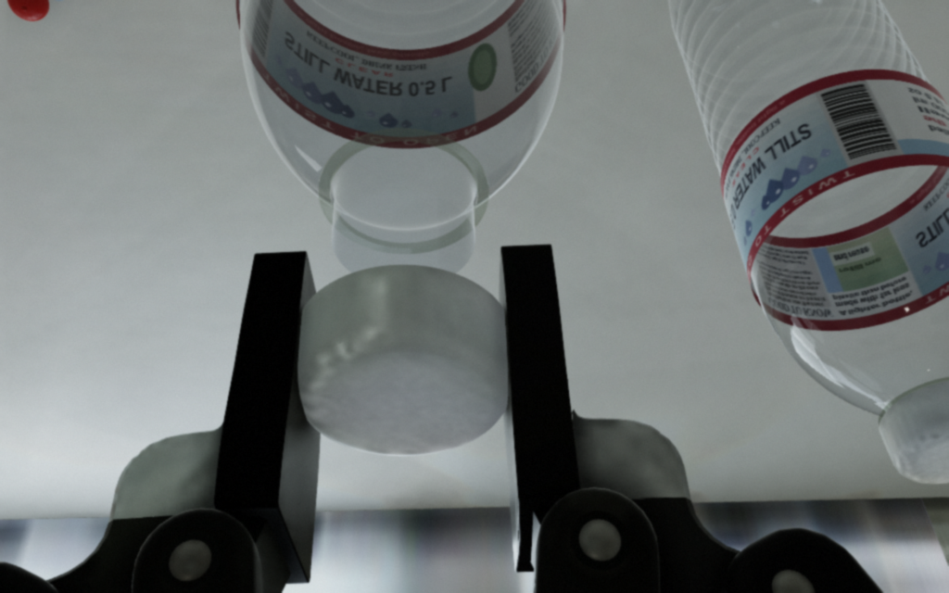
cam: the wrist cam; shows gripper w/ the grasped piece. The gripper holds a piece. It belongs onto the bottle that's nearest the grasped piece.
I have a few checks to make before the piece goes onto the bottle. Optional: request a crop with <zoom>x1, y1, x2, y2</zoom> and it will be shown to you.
<zoom>230, 60, 620, 450</zoom>
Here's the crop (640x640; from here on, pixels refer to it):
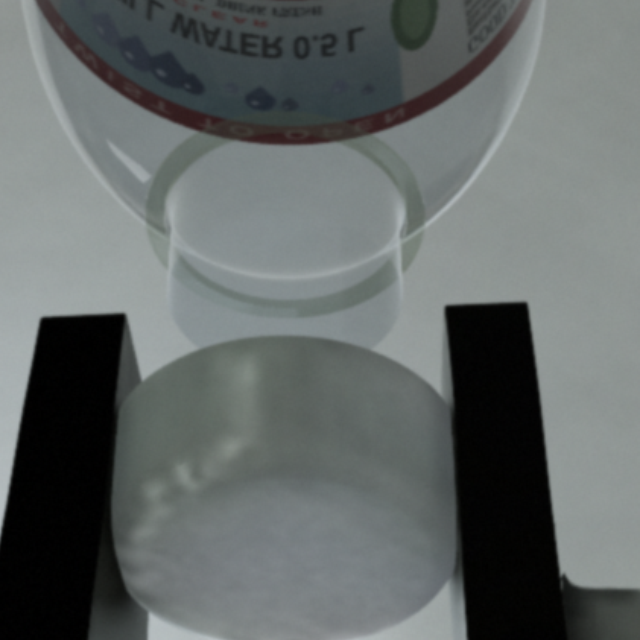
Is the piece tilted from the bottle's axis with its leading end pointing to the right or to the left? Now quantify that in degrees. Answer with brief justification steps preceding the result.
Leading end at (286, 447)
10 mm back along its center line: (285, 549)
If it were straight, that would be at (285, 550)
The difference has a component of 0.2 px to the left
At about 12.89 px/mm, that's 0.2 / 12.89 = 0.0 mm
Its back end leans asin(0.0 / 10) = 0° that way
Answer: 0°
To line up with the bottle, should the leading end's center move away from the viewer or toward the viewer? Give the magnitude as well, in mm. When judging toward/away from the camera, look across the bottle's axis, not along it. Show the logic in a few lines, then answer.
Leading end at (286, 447), bottle at (285, 299)
Gap along the axis ≈ 22.5 mm
Pushed straight on, it lands at (288, 253)
Its miss has a component of 46.1 px toward the viewer
Scale that way ≈ 7.44 px/mm
Offset = 46.1 / 7.44 = 6.2 mm
Answer: Away, 6.2 mm
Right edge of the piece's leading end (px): (458, 449)
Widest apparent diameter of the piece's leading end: 347 px
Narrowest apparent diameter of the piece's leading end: 214 px
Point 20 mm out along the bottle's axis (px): (283, 468)
